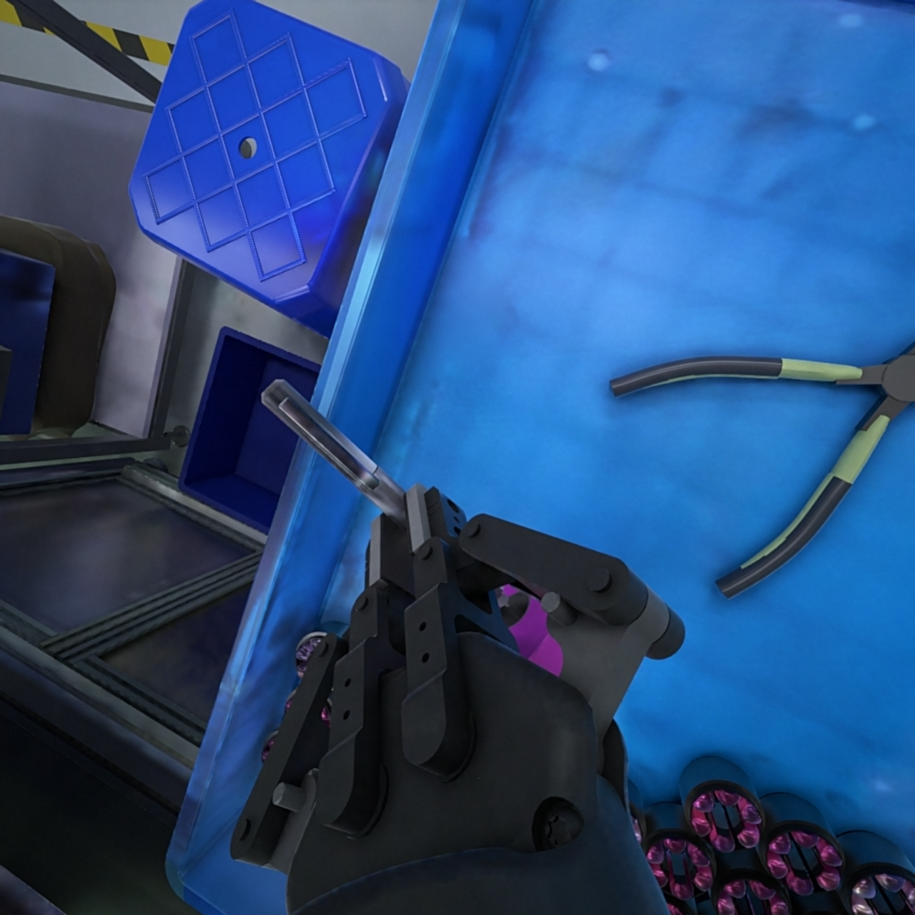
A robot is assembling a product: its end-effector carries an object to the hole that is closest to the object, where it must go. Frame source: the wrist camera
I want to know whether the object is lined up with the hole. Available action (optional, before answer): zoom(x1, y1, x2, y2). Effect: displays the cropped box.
zoom(460, 550, 560, 650)
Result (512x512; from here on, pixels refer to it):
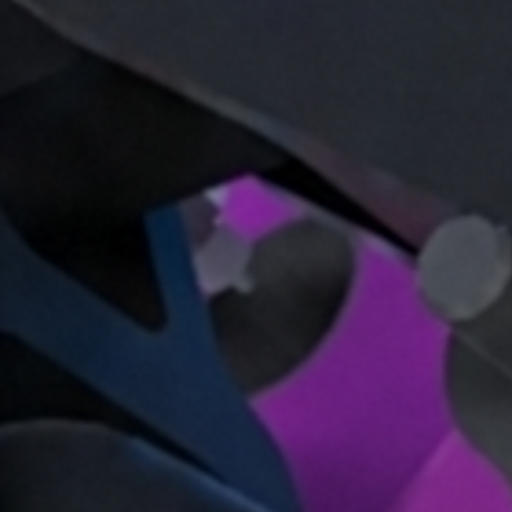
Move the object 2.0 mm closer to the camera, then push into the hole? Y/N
Yes. It's already straight, so go ahead.
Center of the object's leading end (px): (252, 287)
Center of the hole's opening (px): (272, 306)
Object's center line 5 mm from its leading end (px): (213, 252)
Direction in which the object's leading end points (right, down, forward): [0.68, 0.67, 0.30]
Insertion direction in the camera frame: [0.67, 0.68, 0.29]
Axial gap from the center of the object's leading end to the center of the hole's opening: 1.3 mm
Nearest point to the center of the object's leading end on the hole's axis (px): (262, 296)
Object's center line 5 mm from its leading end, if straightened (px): (213, 251)
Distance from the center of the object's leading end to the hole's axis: 2.0 mm
